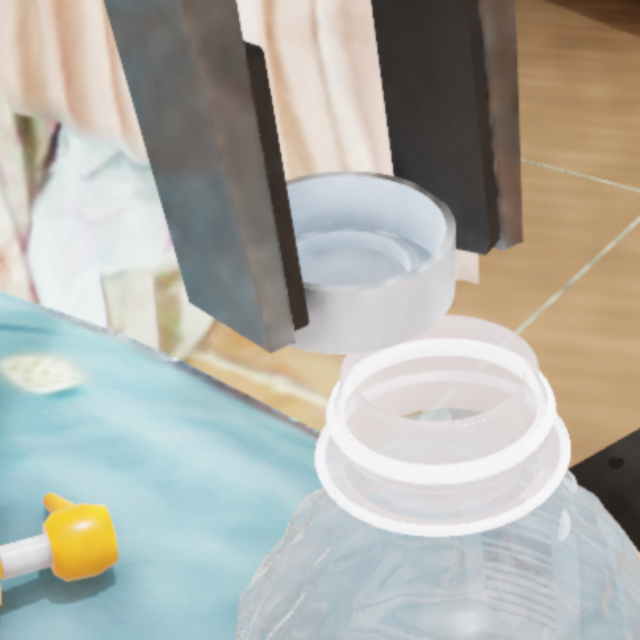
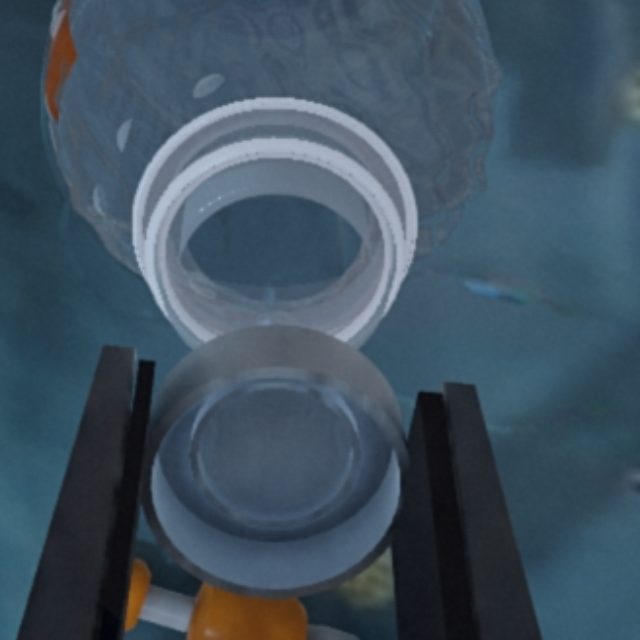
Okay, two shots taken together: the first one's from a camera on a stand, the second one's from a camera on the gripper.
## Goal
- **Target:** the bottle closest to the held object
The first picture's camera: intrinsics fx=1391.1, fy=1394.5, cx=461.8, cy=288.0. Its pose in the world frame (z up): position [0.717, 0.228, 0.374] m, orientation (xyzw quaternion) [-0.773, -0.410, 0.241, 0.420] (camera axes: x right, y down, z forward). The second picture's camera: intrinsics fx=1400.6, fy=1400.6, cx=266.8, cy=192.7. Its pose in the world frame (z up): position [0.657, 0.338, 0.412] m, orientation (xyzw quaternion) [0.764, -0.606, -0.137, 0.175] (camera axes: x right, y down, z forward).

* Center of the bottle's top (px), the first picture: (439,369)
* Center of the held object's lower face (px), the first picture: (346,292)
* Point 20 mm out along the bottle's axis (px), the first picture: (434,255)
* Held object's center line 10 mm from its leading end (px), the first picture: (344,238)
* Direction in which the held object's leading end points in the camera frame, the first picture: [-0.02, 0.82, 0.57]
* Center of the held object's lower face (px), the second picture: (274,435)
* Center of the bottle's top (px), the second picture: (275,283)
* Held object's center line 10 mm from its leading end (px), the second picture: (275,477)
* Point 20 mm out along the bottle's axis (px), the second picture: (277,366)
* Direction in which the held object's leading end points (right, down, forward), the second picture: [0.00, -0.37, 0.93]
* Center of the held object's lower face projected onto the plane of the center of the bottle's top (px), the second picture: (274,412)
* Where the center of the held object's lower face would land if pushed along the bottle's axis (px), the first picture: (348,320)
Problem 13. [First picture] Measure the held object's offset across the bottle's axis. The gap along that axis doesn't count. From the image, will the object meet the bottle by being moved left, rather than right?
No
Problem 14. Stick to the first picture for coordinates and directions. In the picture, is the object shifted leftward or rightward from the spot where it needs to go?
It's shifted leftward.
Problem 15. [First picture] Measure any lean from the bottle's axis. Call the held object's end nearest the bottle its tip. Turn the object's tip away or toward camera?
toward
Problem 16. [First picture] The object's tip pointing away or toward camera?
away
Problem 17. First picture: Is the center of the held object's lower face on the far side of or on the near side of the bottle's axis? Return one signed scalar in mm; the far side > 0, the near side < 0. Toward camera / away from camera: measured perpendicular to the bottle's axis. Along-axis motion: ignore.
15
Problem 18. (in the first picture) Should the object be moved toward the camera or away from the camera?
toward the camera
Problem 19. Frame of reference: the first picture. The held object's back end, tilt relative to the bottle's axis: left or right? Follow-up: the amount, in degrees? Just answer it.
2 deg right
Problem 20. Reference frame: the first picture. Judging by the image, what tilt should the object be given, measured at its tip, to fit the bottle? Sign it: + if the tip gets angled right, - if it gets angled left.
2°
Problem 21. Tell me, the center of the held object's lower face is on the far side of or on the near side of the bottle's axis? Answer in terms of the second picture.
Far side
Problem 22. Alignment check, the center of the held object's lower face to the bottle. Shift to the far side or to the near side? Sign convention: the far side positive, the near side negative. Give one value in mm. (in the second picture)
-20
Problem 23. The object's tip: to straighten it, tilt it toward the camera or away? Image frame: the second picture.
Toward, by 4°.
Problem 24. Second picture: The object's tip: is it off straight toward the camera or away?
Away, by 4°.
